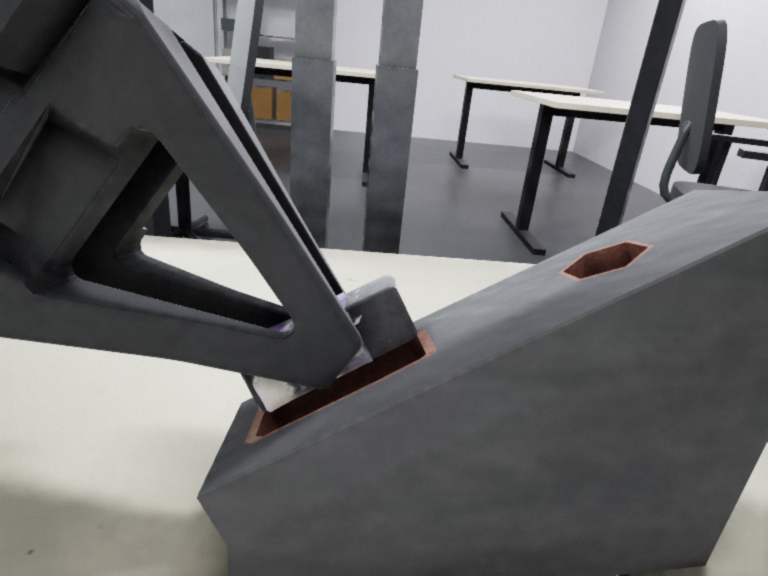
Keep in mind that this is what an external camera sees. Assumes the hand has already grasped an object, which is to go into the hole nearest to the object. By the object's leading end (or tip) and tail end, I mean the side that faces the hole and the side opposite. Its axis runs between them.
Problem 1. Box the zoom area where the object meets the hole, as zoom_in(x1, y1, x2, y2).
zoom_in(180, 190, 460, 470)
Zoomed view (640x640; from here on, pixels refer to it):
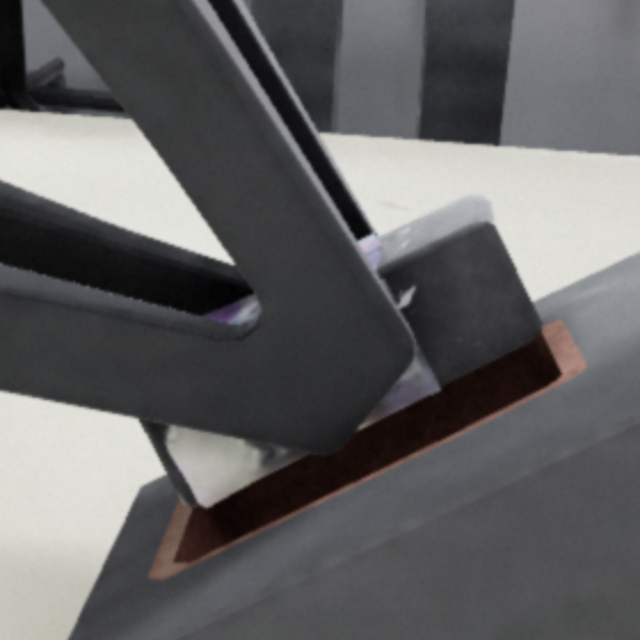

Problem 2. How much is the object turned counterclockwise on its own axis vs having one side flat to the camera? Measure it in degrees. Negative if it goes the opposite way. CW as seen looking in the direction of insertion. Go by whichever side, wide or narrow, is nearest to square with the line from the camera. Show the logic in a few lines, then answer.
Across its leading end, its midline runs from (197, 482) to (539, 317)
Square to the camera, that would run from (195, 493) to (533, 311)
So it's rolled about 8° clockwise
=> -8

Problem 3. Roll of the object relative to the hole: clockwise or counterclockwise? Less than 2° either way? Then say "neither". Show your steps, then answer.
Across its leading end, its midline runs from (197, 482) to (539, 317)
Matched to the hole, that would run from (197, 481) to (539, 319)
So it's rolled about 1° counterclockwise
=> neither

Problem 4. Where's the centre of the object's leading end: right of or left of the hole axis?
right

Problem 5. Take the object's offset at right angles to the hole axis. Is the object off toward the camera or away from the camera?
away from the camera

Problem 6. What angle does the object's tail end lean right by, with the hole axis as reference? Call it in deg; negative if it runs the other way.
0

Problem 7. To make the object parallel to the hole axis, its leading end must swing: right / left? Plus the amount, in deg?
0°
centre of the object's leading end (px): (368, 400)
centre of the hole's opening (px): (368, 441)
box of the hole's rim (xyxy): [172, 333, 561, 562]
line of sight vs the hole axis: 71°
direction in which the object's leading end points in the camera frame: [0.42, 0.88, 0.21]
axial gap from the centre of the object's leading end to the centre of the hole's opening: 1.8 mm
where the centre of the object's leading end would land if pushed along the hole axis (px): (375, 414)
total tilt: 0°
